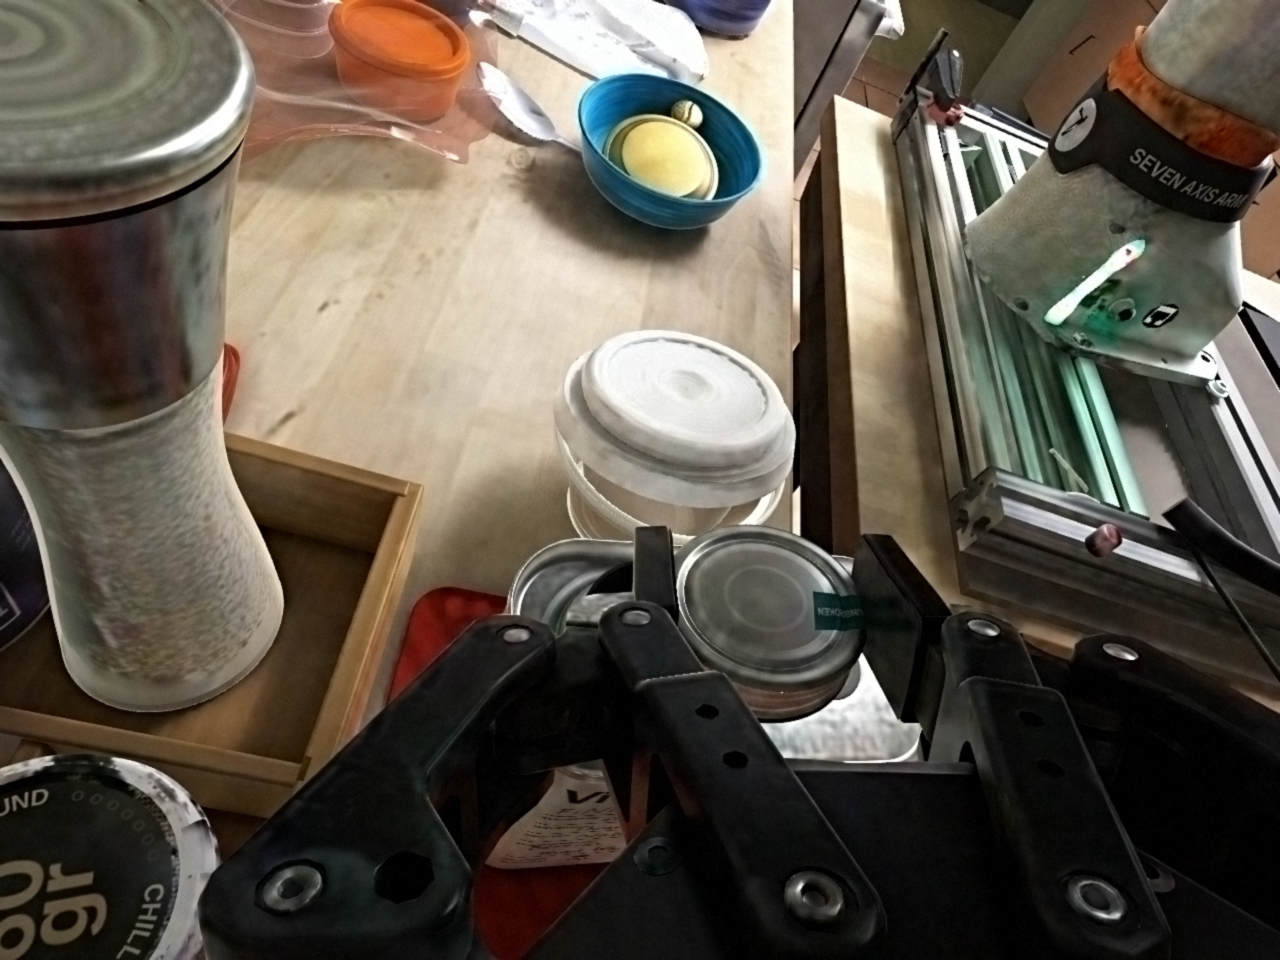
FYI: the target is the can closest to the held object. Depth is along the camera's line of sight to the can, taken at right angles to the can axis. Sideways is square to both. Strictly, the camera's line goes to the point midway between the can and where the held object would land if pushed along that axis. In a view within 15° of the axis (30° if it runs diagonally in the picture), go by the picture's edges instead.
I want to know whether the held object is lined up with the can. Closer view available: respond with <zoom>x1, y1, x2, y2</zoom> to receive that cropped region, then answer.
<zoom>480, 380, 980, 880</zoom>
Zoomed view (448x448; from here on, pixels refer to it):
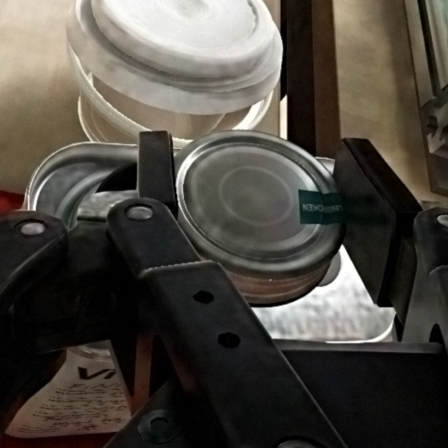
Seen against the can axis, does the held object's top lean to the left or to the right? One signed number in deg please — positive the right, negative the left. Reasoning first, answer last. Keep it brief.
Bottom at (244, 227)
10 mm back along its center line: (253, 202)
If it were straight, that would be at (263, 210)
The difference has a component of 12.4 px to the left
At about 4.39 px/mm, that's 12.4 / 4.39 = 2.8 mm
Its top leans asin(2.8 / 10) = 16° that way, so its bottom points to the right
Final answer: -16
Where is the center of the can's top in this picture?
(160, 226)
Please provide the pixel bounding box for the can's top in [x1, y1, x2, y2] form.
[89, 161, 229, 299]
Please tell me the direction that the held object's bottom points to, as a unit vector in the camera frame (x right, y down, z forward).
[-0.10, 0.73, 0.67]
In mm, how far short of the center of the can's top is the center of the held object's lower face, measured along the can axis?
14.9 mm
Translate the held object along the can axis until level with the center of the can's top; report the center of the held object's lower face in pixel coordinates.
(220, 251)
